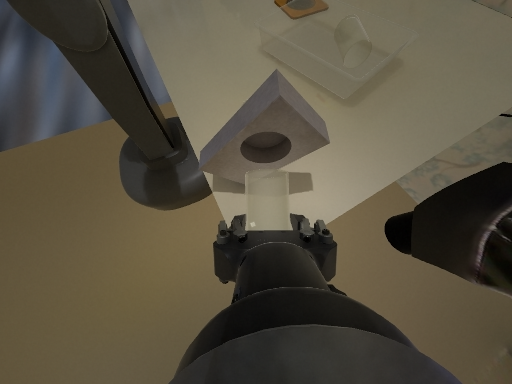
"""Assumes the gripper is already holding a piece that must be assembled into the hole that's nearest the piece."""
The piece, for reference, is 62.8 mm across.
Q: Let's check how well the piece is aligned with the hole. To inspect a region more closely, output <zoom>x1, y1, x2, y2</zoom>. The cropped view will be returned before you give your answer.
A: <zoom>170, 110, 340, 280</zoom>
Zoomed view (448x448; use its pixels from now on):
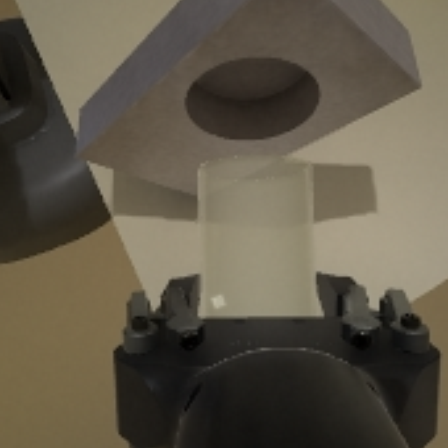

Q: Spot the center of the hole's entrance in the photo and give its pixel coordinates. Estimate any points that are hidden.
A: (252, 105)

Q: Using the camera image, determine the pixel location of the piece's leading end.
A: (254, 168)

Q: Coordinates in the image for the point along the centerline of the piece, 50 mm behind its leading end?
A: (256, 259)

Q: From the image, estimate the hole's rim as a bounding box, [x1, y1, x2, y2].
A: [185, 57, 319, 140]

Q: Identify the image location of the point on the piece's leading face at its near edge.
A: (252, 154)

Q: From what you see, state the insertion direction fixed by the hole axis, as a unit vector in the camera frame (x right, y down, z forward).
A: [-0.03, -0.93, 0.36]

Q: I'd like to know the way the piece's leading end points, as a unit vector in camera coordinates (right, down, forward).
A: [-0.02, -0.99, 0.11]

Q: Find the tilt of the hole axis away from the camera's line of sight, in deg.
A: 54°

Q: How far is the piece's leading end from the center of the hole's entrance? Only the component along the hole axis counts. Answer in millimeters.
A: 18.3 mm

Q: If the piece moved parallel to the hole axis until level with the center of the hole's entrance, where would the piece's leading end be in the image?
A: (252, 140)

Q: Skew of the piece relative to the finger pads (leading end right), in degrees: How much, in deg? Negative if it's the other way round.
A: -1

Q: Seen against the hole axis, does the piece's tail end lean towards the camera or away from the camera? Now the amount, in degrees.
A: away, 15°

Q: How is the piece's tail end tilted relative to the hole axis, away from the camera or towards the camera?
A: away

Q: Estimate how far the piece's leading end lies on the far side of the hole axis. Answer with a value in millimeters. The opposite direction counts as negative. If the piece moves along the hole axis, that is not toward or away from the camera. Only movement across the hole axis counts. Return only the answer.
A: +33.2

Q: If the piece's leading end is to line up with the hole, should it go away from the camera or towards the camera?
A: towards

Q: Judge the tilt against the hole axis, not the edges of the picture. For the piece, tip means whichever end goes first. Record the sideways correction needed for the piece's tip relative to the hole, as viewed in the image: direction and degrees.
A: Left, 2°
